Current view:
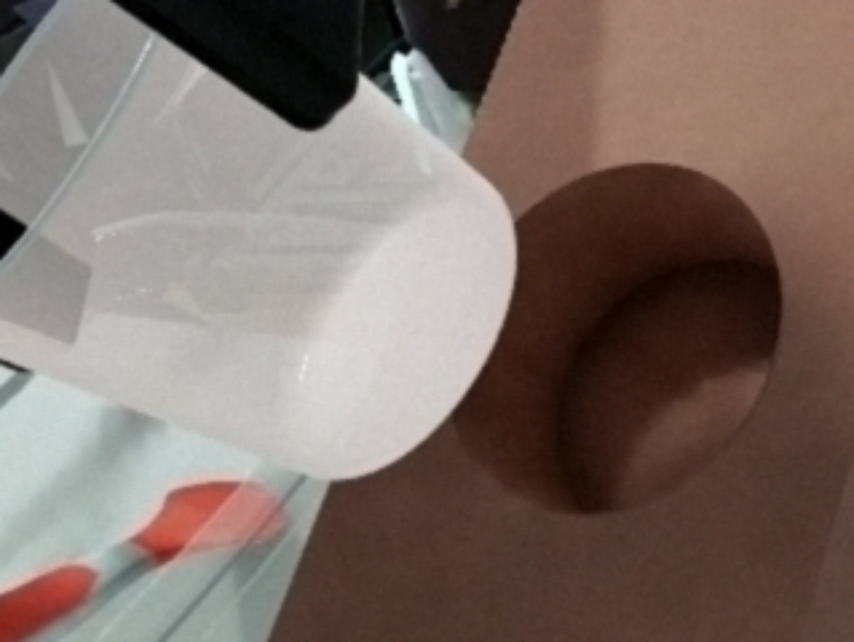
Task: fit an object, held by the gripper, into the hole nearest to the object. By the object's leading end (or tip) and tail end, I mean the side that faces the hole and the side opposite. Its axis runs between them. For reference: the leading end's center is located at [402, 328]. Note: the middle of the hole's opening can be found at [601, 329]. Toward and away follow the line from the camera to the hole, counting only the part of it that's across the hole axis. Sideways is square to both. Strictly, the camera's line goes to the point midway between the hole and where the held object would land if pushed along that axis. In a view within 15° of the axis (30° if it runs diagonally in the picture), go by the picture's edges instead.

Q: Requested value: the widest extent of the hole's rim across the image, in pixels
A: 378 px
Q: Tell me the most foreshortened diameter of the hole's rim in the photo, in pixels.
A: 302 px
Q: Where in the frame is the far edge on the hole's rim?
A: [485, 257]
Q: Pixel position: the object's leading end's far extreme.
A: [341, 280]
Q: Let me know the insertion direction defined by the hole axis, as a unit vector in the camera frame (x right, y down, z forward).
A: [0.45, 0.33, 0.83]
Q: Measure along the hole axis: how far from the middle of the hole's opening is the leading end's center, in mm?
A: 6.3 mm
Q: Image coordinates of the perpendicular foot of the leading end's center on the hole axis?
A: [576, 310]
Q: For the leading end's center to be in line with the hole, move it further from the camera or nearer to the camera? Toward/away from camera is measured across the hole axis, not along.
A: nearer
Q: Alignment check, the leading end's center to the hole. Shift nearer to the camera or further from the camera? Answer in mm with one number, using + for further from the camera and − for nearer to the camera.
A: -22.3
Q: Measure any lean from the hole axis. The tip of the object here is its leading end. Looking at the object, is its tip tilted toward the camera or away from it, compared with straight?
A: toward
